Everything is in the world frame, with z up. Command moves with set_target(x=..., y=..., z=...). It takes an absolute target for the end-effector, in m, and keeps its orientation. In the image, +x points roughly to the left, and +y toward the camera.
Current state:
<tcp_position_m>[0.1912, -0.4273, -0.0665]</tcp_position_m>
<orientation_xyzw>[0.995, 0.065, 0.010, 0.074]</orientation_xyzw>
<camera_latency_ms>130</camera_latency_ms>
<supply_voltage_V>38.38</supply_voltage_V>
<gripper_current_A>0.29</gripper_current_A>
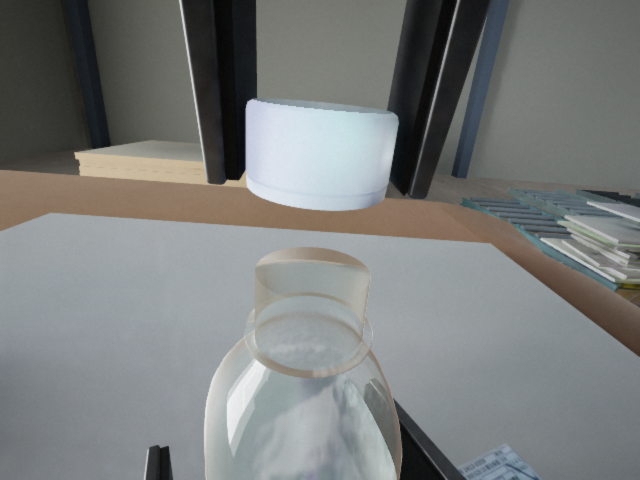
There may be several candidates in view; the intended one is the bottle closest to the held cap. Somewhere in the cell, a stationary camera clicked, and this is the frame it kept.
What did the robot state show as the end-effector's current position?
[0.1912, -0.4273, -0.0665]
